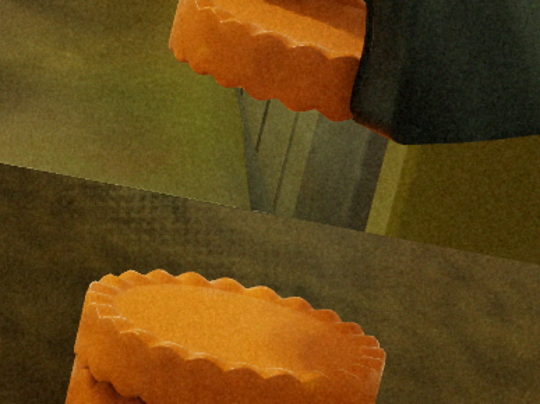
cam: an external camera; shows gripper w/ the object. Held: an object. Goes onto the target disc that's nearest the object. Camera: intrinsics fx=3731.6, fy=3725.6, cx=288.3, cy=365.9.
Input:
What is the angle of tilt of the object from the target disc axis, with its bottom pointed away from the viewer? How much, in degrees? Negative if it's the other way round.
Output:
0
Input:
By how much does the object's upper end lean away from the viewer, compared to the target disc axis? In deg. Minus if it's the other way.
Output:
0
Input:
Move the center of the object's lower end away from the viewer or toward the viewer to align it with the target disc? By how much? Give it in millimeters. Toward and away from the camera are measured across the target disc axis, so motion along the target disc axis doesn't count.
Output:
toward, 5.9 mm
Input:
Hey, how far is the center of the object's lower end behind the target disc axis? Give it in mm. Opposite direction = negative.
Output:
+5.9
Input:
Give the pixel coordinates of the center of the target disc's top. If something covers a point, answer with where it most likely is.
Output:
(237, 320)
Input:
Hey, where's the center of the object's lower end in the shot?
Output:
(317, 83)
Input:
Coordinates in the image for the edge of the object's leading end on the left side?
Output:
(167, 45)
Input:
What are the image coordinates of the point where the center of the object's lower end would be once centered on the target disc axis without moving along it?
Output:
(291, 90)
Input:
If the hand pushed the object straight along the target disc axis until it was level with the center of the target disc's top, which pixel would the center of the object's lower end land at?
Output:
(263, 311)
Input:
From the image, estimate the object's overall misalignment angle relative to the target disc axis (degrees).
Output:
1°
